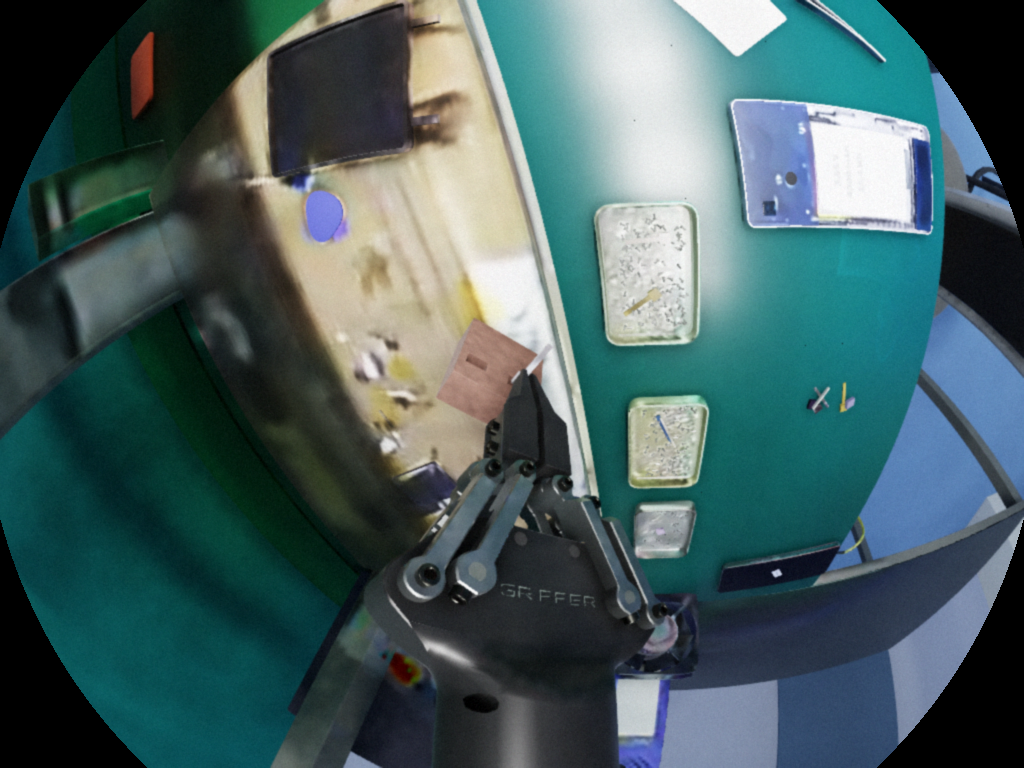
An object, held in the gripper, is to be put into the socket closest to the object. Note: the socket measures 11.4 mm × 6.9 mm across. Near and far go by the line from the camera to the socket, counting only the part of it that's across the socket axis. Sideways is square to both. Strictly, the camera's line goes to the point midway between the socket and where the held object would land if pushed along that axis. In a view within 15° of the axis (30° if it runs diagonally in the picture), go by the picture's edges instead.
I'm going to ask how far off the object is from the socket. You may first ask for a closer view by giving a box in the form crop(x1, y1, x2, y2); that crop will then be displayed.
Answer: crop(460, 320, 560, 420)
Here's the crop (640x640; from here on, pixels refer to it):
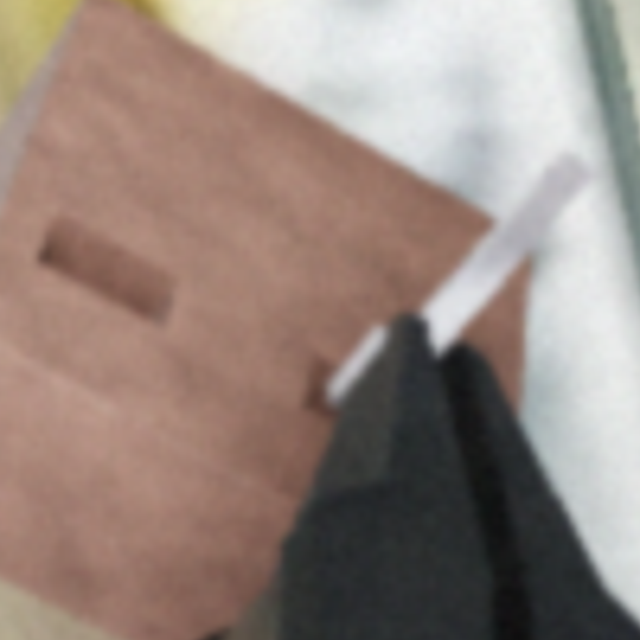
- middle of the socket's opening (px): (367, 412)
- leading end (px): (367, 411)
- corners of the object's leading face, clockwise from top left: (329, 383), (404, 418), (405, 439), (330, 405)
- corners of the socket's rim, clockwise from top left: (313, 352), (429, 417), (423, 471), (303, 406)
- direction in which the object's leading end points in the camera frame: [-0.54, 0.63, 0.56]
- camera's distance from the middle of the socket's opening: 18.8 cm
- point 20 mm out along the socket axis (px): (507, 248)
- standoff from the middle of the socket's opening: 4 mm
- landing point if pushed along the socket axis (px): (342, 441)
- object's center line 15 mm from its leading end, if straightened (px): (474, 286)
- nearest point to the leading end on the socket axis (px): (393, 382)

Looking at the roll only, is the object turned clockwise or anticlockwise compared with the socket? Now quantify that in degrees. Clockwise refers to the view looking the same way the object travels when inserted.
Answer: Unclear from this view: somewhere between 3.0° clockwise and 27.0° anticlockwise. I'd look again from closer, or from another side.

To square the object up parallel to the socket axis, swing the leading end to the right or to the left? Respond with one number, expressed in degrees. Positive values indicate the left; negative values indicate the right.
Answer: -0.5

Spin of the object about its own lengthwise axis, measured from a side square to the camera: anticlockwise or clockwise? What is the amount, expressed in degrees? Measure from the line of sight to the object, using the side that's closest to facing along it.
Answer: Can't tell exactly from this view: probably between 8.0° anticlockwise and 39.0° anticlockwise. A closer look or another angle would help.

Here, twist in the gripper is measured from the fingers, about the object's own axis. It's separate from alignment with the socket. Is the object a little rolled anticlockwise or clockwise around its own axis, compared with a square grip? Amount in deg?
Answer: Unclear from this view: somewhere between 18.0° clockwise and 12.0° anticlockwise. A closer look or another angle would help.

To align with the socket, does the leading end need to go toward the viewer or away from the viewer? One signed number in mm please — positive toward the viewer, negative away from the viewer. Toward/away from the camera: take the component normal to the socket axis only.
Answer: -5

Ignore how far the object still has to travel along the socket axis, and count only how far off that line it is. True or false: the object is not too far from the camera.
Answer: True
